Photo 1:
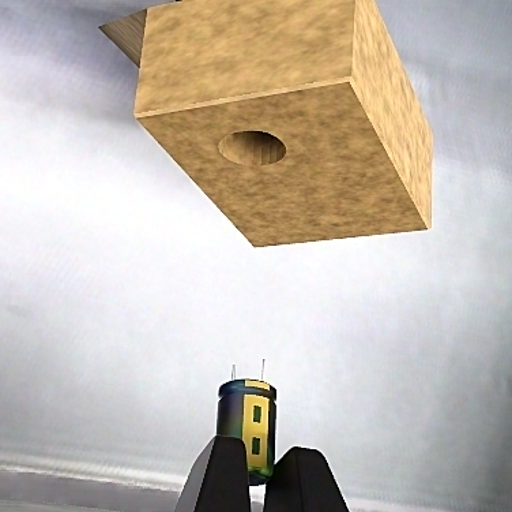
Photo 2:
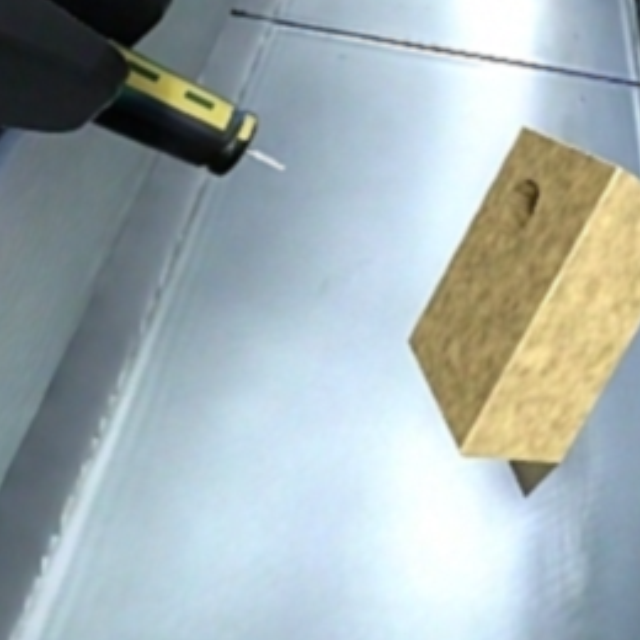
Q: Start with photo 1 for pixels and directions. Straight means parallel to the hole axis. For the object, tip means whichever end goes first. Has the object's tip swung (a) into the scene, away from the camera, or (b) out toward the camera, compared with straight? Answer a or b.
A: a

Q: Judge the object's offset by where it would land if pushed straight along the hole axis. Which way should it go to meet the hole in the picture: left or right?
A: Left

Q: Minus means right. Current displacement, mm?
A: -2.0 mm

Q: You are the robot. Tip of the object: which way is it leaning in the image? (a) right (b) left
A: b

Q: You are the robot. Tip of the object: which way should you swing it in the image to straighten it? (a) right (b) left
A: a

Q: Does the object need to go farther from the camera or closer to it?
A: Closer to the camera, by 8.4 mm.
